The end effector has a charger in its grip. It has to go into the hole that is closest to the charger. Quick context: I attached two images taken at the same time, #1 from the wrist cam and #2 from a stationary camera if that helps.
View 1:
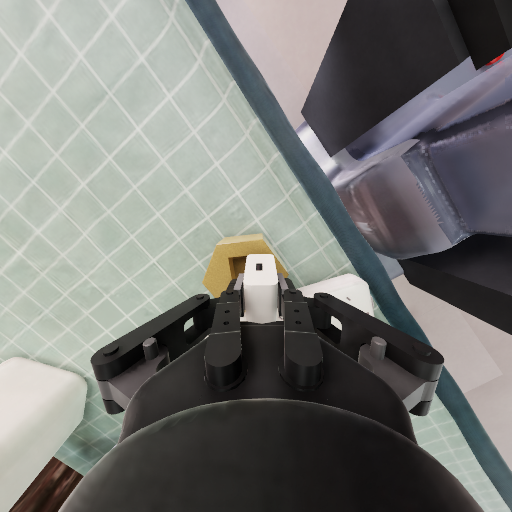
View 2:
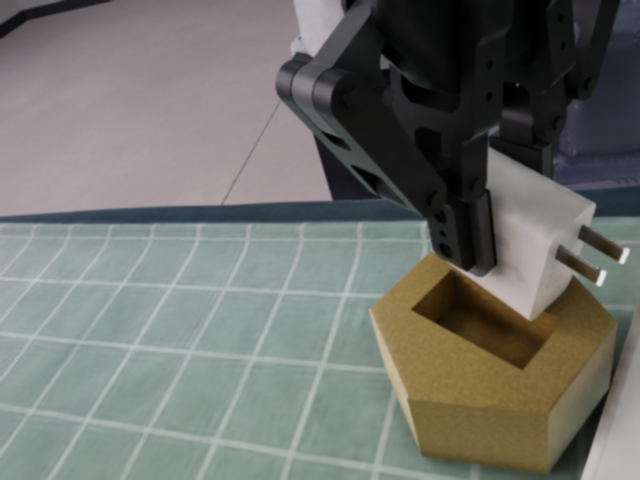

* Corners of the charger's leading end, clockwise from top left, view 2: (433, 253), (467, 226), (565, 290), (530, 323)
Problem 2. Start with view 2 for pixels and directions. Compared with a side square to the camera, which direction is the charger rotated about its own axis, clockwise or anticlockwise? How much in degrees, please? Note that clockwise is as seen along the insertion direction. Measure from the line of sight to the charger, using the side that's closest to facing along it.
31° clockwise
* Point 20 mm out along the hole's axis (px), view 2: (479, 279)
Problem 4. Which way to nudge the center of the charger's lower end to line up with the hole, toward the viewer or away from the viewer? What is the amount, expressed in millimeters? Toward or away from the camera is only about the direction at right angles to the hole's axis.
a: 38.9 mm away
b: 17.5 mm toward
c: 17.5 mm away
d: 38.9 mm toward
b
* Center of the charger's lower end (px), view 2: (496, 271)
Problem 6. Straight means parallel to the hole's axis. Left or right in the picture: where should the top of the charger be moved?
Left
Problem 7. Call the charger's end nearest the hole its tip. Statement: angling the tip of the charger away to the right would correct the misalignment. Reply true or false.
true
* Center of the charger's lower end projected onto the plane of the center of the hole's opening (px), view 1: (260, 273)
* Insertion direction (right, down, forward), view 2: [0.25, 0.74, 0.62]
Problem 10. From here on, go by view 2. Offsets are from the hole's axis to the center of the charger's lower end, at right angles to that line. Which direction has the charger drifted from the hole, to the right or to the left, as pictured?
It has drifted to the right.
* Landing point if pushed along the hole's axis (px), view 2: (497, 282)
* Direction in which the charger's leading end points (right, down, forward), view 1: [0.02, -0.45, 0.89]
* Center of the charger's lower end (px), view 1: (260, 275)
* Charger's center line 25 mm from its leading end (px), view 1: (260, 290)
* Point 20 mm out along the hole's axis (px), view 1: (242, 287)
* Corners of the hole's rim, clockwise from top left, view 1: (228, 257), (254, 254), (260, 299), (235, 301)
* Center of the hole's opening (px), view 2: (483, 314)
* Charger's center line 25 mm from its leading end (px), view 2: (503, 230)
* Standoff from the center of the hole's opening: 6.5 mm
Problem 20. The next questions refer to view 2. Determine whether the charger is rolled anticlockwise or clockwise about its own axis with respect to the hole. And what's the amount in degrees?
5° clockwise
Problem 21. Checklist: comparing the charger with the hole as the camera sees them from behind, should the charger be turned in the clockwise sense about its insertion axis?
No
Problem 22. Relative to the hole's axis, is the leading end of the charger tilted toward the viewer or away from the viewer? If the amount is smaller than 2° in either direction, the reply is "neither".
Away
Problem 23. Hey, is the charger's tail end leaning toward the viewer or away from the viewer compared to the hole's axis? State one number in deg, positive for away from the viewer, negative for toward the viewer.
-7
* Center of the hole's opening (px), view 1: (244, 279)
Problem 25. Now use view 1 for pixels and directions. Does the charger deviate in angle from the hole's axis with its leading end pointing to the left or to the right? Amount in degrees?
2° left
